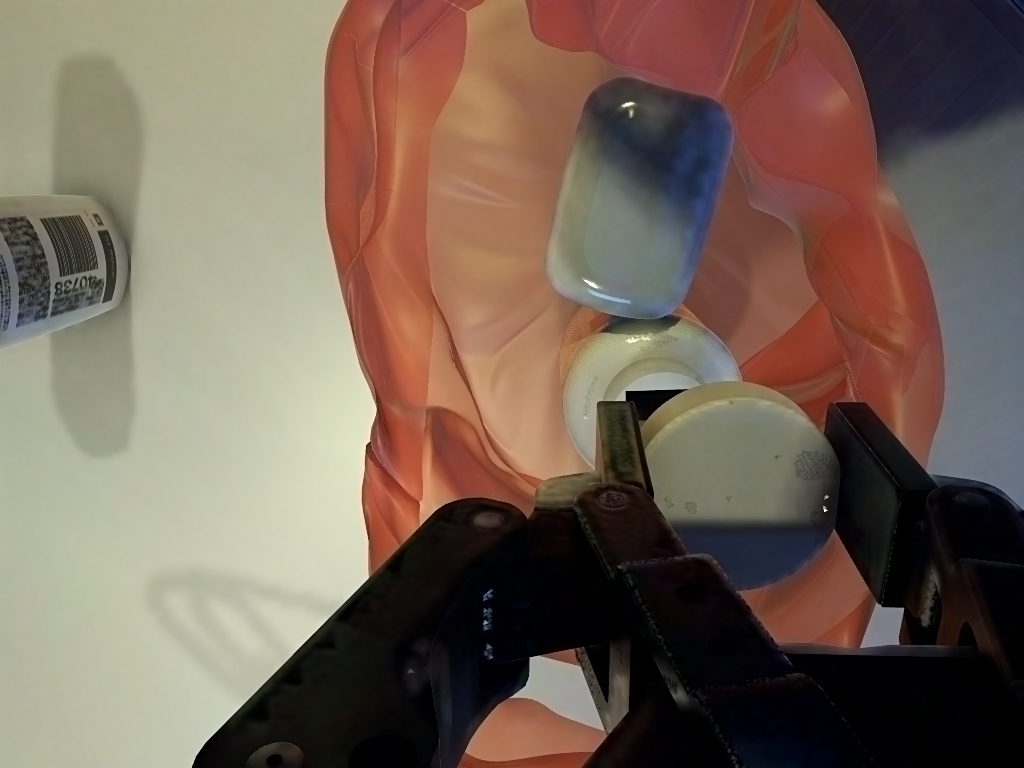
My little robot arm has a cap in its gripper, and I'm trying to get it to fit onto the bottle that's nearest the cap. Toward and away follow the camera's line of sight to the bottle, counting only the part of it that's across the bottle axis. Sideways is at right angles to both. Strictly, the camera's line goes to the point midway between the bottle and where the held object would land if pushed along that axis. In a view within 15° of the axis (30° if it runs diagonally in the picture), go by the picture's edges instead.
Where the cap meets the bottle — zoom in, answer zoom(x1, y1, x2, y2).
zoom(550, 220, 990, 660)
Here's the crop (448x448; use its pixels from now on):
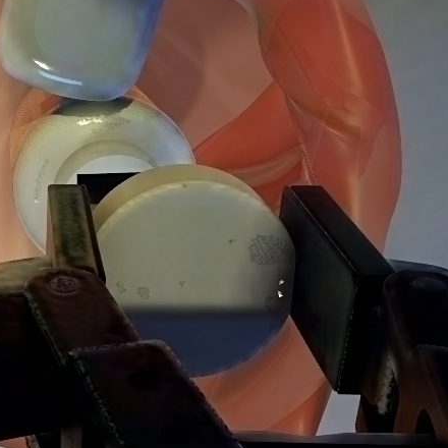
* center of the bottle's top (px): x=115, y=209
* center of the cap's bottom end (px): x=178, y=260
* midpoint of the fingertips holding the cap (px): x=177, y=229
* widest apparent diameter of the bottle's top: 114 px
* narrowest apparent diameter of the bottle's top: 105 px
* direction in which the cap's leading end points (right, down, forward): [0.05, -0.28, 0.96]
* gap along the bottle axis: 69.5 mm
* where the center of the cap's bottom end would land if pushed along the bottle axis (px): x=125, y=171
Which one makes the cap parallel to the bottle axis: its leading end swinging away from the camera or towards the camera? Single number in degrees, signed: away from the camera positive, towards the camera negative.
2
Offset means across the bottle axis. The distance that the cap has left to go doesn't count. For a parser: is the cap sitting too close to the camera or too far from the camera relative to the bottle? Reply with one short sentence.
It is too close to the camera.
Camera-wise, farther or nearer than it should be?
Nearer
